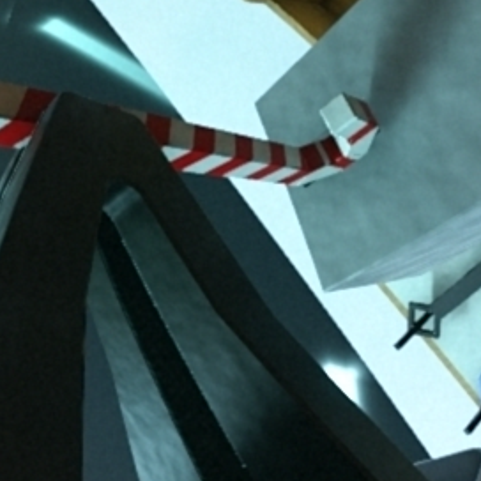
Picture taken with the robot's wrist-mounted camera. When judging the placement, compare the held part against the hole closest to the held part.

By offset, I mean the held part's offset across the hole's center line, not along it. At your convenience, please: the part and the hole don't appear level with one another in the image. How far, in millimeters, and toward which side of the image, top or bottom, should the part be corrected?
Toward the top, 0.8 mm
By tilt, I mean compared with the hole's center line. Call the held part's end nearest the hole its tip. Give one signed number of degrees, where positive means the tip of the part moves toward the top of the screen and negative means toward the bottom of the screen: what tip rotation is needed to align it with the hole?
4
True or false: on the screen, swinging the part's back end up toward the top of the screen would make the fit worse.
True
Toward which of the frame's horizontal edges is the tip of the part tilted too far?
Toward the bottom edge
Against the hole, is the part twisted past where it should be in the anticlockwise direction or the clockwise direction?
anticlockwise
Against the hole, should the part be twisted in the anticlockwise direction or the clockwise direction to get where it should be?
clockwise
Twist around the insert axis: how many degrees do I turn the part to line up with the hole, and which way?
3°, clockwise
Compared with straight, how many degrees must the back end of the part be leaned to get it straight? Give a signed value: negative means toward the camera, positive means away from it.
+9°
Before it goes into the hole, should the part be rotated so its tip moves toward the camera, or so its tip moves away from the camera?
It should be rotated so its tip moves toward the camera.
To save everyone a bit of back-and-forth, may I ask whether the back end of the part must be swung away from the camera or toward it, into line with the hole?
Away
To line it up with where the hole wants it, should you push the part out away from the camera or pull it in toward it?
Push out
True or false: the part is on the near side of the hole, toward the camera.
True
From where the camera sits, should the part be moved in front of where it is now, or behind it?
behind
